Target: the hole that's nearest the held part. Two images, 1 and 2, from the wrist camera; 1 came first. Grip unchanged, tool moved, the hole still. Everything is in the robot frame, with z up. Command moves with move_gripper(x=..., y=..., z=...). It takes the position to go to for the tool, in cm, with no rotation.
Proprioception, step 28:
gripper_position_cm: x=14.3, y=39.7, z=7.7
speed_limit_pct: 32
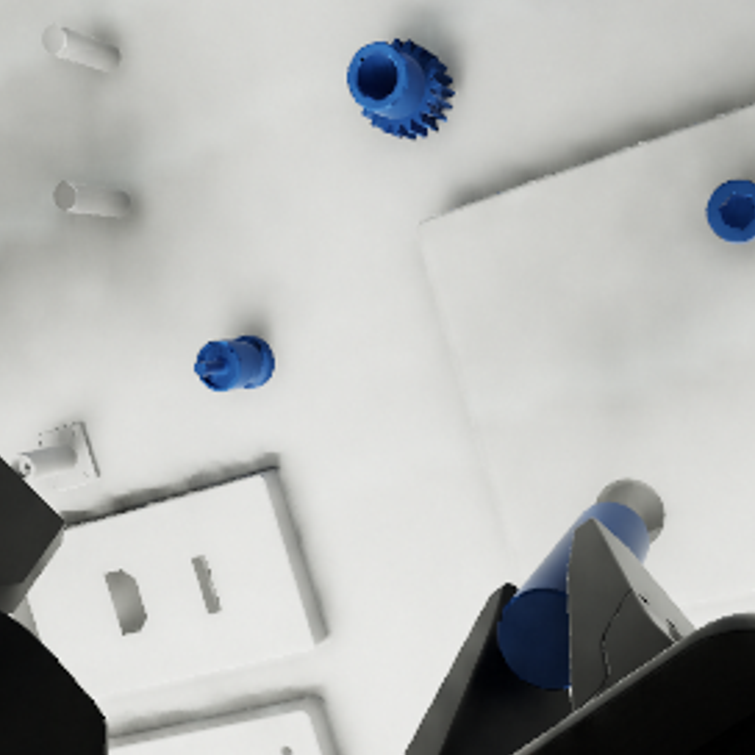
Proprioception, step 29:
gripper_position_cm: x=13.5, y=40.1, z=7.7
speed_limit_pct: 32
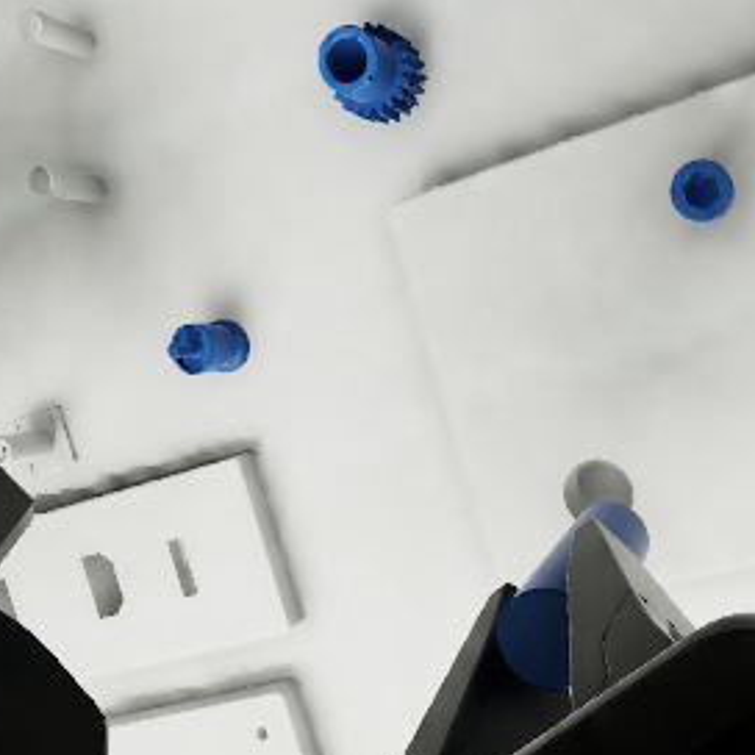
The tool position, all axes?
x=13.5, y=40.1, z=7.7
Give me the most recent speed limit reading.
32%
